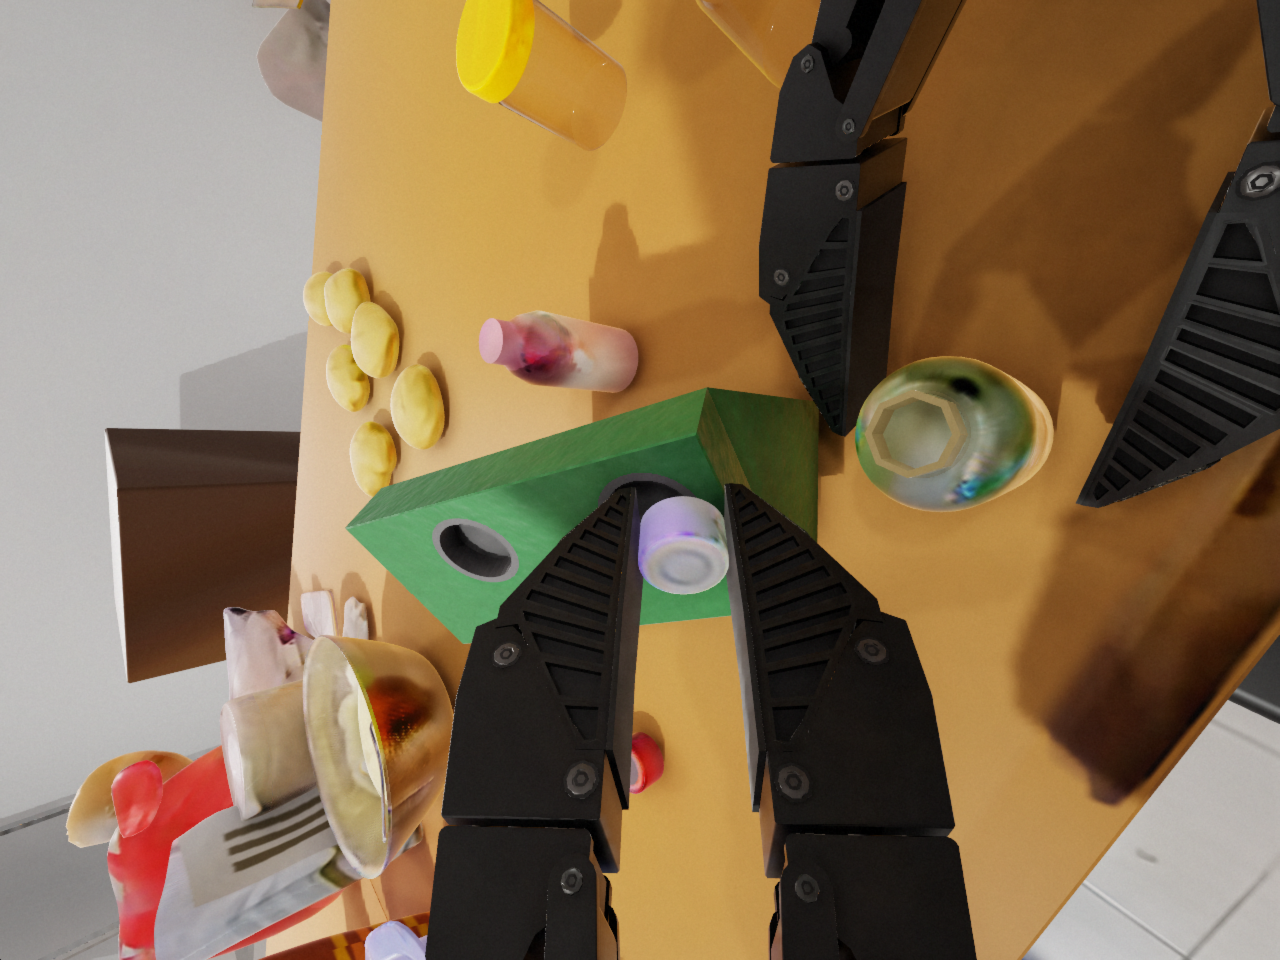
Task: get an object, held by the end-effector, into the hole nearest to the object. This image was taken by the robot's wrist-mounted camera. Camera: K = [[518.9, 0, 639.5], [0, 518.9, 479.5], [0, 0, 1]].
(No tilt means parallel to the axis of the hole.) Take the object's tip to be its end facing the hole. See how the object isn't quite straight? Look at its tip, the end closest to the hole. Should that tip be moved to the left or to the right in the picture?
Right

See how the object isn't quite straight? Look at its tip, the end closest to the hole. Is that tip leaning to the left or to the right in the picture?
Left

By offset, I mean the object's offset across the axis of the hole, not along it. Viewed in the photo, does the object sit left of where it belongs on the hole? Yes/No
No

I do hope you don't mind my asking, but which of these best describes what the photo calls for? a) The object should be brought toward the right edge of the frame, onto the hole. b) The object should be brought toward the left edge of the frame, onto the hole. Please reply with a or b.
b

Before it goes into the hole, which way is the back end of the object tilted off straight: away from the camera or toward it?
The back end is tilted 3° toward the camera.

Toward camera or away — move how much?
2.0 mm away from the camera.

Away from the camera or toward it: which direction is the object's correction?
Away from the camera.

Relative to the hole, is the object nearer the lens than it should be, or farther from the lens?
Nearer
